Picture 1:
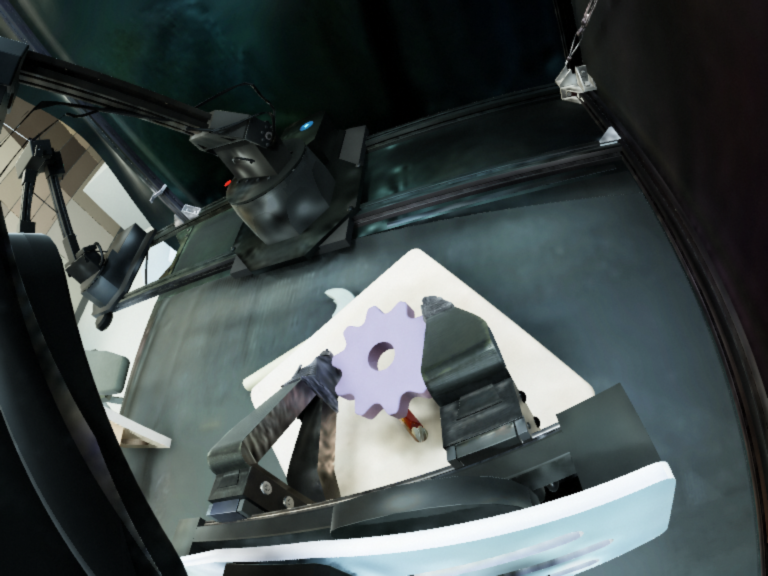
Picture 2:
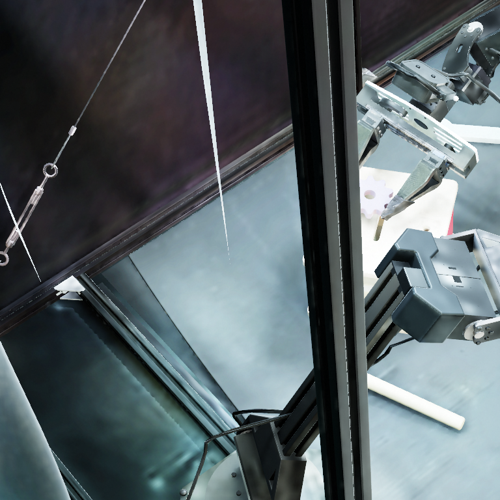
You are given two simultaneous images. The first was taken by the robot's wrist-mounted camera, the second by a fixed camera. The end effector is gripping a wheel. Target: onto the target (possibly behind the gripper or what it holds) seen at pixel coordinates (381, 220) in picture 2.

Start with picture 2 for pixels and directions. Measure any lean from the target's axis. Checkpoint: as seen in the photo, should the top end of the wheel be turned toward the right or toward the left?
left
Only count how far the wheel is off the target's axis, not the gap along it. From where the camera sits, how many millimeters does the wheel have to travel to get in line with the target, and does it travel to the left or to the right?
12.9 mm, to the right
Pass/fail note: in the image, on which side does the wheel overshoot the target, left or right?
Left
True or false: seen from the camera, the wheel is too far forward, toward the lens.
False
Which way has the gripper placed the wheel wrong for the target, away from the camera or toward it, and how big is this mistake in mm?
Away from the camera, 6.4 mm.
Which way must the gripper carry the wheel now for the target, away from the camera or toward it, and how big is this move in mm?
Toward the camera, 6.4 mm.
